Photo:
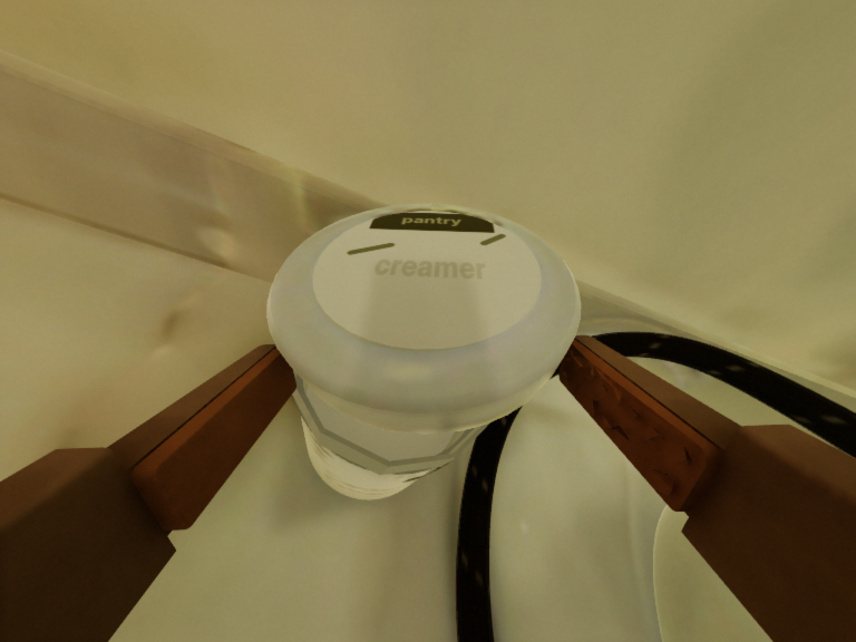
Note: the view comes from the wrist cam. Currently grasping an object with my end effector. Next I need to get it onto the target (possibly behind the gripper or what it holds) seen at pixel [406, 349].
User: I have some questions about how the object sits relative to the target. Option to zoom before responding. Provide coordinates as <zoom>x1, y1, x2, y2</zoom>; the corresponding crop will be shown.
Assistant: <zoom>140, 140, 540, 540</zoom>
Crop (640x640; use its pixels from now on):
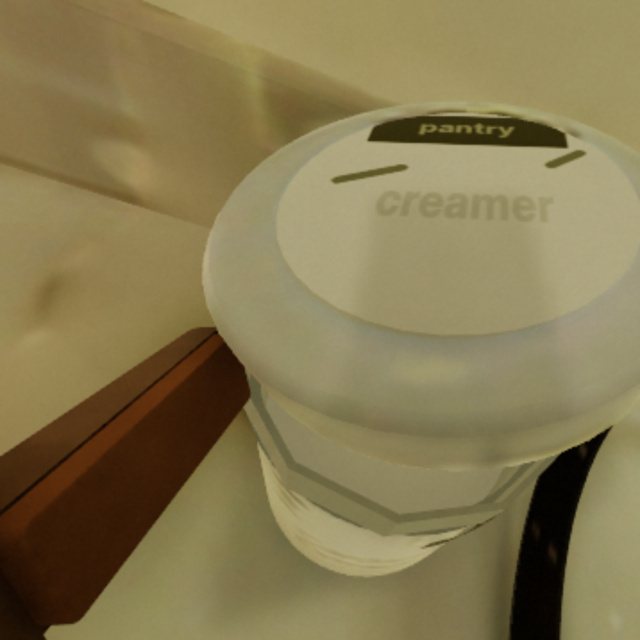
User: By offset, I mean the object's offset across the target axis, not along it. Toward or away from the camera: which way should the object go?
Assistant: Toward the camera
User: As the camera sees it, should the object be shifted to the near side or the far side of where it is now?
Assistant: the near side
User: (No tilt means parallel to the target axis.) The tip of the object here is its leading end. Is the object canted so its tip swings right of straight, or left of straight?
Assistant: Right
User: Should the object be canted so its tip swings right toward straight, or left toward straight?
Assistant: Left
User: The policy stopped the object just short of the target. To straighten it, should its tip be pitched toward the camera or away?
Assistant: Its tip should be pitched toward the camera.
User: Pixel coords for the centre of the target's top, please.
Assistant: (427, 334)
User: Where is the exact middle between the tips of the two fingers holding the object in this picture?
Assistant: (458, 358)
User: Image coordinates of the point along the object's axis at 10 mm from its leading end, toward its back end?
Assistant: (457, 224)
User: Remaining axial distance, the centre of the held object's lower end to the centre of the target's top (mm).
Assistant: 20.7 mm
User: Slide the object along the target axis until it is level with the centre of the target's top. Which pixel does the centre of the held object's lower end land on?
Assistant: (431, 316)
